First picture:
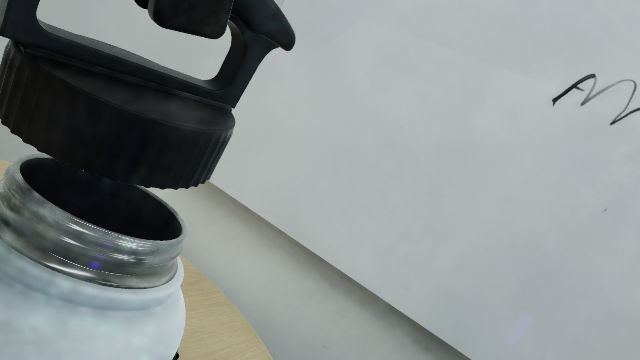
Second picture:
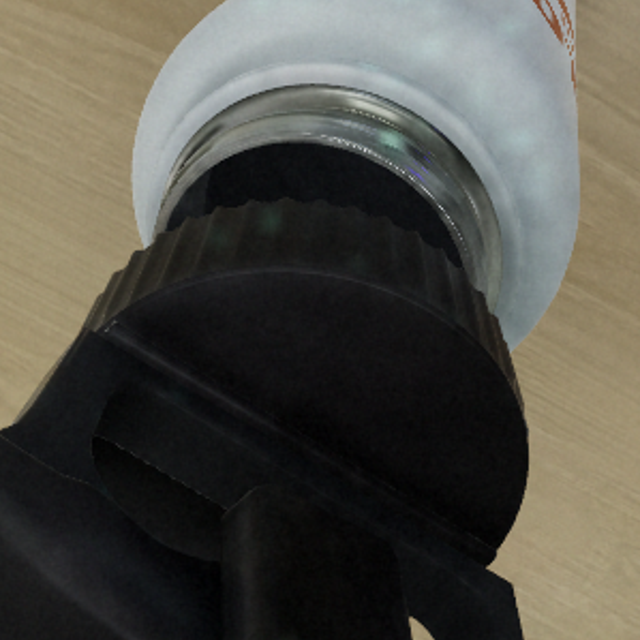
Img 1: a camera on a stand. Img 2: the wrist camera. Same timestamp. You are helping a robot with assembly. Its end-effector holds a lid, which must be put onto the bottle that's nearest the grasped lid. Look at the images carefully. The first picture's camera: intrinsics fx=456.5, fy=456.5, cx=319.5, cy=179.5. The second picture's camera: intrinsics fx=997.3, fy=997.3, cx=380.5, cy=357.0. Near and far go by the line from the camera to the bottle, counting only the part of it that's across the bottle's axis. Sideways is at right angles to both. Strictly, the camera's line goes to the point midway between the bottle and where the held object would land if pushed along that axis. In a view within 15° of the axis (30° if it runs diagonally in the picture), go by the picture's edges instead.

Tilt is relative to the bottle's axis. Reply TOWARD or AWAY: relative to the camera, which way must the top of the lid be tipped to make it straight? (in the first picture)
AWAY
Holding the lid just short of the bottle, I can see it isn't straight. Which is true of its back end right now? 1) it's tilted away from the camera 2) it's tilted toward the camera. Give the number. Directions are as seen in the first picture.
2
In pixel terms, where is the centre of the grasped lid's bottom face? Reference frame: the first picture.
(114, 135)
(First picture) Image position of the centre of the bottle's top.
(109, 196)
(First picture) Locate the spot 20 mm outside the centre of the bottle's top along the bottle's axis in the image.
(137, 144)
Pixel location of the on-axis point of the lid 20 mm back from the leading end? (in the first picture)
(135, 80)
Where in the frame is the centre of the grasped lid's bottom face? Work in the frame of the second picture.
(296, 394)
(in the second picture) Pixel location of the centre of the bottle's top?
(310, 294)
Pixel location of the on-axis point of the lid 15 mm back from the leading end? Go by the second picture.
(292, 454)
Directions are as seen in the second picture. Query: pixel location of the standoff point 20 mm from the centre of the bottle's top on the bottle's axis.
(282, 355)
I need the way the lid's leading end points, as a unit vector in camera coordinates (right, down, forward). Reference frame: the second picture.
[-0.03, -0.55, 0.83]
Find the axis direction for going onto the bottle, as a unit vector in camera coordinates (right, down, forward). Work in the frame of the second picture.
[0.16, -0.52, 0.84]
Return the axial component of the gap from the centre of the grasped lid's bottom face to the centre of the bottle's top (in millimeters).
19
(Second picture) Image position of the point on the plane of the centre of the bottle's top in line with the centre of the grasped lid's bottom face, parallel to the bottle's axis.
(321, 333)
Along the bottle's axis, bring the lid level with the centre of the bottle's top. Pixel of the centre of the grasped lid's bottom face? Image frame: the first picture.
(87, 185)
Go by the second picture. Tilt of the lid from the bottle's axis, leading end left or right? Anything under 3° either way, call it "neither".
left
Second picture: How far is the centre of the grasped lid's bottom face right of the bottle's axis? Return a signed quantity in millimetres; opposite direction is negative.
4
